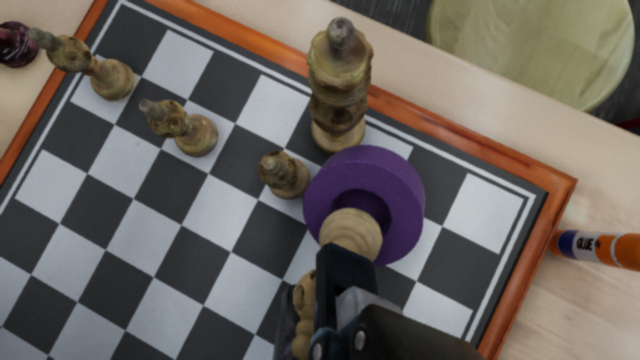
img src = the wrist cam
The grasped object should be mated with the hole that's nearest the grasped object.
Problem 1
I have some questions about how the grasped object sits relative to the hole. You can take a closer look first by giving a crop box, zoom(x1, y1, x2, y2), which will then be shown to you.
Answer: zoom(210, 60, 510, 360)
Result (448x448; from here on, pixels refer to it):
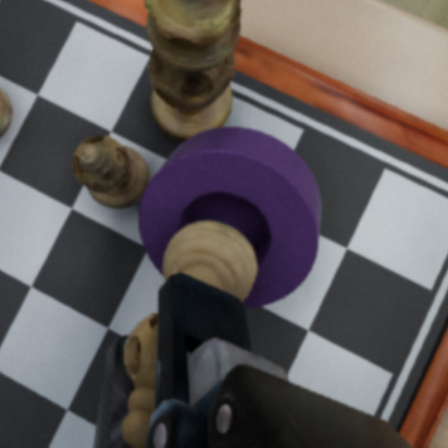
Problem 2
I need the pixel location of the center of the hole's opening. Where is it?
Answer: (223, 235)
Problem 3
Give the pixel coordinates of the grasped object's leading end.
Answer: (212, 259)
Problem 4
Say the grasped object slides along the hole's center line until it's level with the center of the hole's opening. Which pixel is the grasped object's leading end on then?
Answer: (219, 242)
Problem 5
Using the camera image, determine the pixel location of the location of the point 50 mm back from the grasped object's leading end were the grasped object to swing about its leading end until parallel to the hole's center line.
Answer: (164, 377)
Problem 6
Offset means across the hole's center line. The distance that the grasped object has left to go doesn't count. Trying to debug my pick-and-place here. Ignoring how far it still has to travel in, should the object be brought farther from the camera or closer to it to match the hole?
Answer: Closer
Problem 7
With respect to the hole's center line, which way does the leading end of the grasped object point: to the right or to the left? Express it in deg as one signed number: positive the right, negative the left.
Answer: 1
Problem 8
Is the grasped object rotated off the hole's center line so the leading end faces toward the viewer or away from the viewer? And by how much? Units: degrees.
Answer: 0°
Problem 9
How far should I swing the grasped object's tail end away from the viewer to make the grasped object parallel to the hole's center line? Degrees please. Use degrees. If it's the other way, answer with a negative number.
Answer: 0
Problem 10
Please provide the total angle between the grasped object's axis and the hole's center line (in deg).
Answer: 1°
